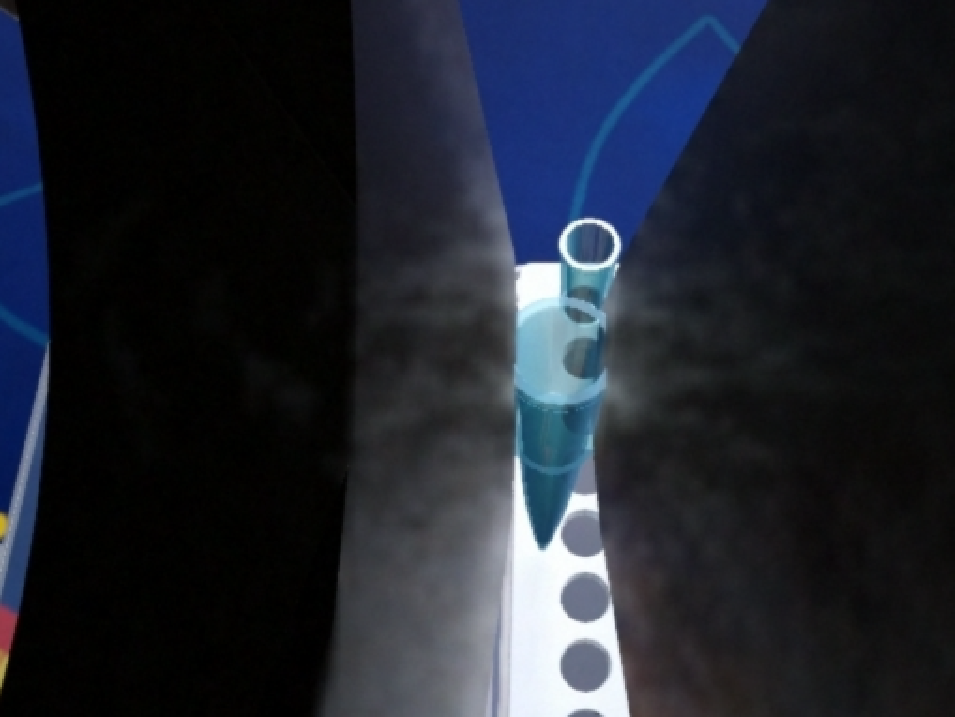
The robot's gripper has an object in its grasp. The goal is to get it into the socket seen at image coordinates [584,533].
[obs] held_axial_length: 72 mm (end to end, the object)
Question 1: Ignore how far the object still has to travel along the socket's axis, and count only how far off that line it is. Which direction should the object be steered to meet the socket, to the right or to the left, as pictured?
It should be steered to the right.
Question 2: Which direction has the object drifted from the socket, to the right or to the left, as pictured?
It has drifted to the left.
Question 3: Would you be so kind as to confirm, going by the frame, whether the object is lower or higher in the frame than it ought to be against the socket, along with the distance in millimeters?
Lower, 2.8 mm
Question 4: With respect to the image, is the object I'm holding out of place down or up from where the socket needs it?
down
